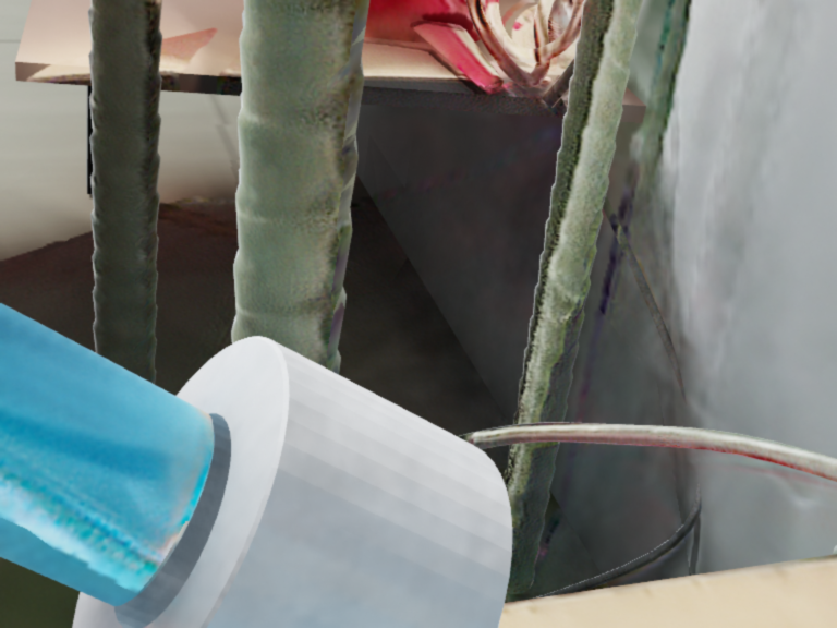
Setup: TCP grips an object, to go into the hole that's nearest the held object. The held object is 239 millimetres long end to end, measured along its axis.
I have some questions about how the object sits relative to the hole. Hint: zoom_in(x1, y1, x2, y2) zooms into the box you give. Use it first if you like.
zoom_in(0, 248, 380, 628)
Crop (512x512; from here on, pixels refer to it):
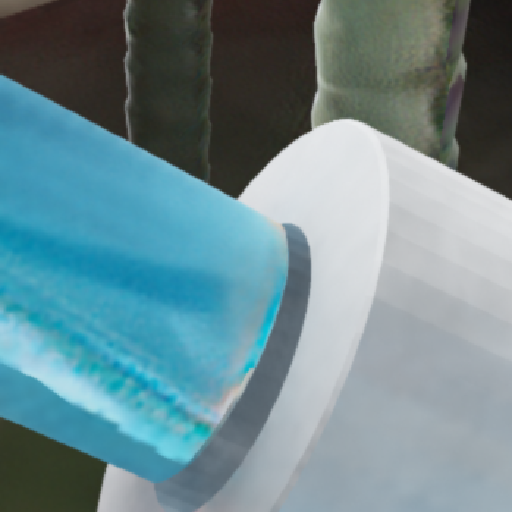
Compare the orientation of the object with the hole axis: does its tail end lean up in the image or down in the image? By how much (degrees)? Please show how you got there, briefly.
Leading end at (222, 351)
20 mm back along its center line: (82, 285)
If it were straight, that would be at (82, 289)
The difference has a component of 3.9 px up in the image
At about 8.24 px/mm, that's 3.9 / 8.24 = 0.5 mm
Its tail end leans asin(0.5 / 20) = 1° that way, so its leading end points down in the image
=> 1° up
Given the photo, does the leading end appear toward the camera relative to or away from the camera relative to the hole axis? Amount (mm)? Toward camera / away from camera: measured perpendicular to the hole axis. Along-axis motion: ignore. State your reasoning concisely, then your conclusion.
Leading end at (222, 351), hole at (229, 364)
Gap along the axis ≈ 1.2 mm
Pushed straight in, it lands at (231, 354)
Its miss has a component of 2.9 px away from the camera
Scale that way ≈ 2.62 px/mm
Offset = 2.9 / 2.62 = 1.1 mm
=> 1.1 mm away
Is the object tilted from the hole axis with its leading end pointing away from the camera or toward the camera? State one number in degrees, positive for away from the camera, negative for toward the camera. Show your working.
Leading end at (222, 351)
20 mm back along its center line: (82, 285)
If it were straight, that would be at (82, 289)
The difference has a component of 2.2 px away from the camera
At about 2.05 px/mm, that's 2.2 / 2.05 = 1.1 mm
Its tail end leans asin(1.1 / 20) = 3° that way, so its leading end points toward the camera
=> -3
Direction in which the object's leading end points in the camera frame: [0.80, 0.47, 0.37]
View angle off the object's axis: 74°
